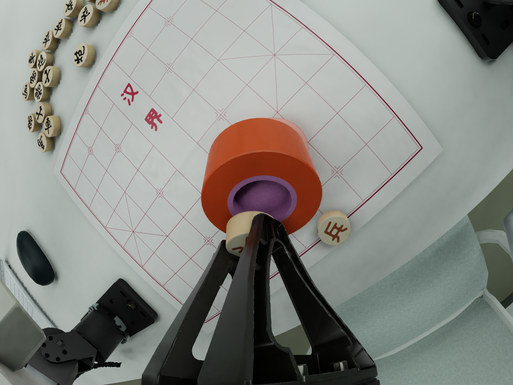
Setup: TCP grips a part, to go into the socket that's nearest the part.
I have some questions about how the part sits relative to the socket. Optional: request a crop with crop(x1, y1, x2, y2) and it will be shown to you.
crop(200, 160, 330, 290)
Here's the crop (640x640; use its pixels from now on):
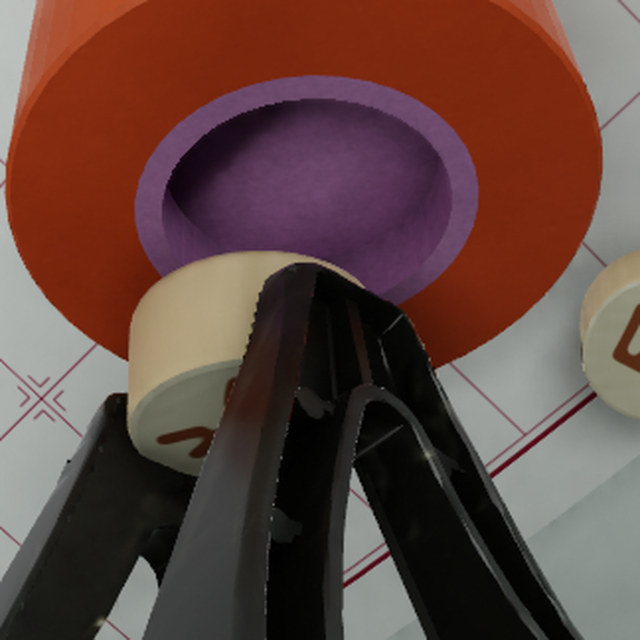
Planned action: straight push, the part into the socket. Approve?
Not yet. Tilt the part's back end 6 degrees closer to the camera, pivoting on its leading end. Shift the part 5.8 mm right and 11.5 mm closer to the camera. Then slide it straight in.
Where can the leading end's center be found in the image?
[255, 323]
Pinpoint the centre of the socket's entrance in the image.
[307, 213]
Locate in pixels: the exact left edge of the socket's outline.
[162, 224]
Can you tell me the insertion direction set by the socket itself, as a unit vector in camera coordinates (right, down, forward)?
[-0.05, -0.65, 0.76]
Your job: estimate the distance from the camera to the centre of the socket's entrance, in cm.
11.7 cm
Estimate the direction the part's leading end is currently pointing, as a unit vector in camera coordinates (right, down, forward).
[-0.05, -0.73, 0.68]
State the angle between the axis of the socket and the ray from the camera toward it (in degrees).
44 degrees
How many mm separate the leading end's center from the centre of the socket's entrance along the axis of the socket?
3.2 mm
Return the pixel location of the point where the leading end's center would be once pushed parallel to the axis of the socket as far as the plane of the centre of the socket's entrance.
[254, 300]
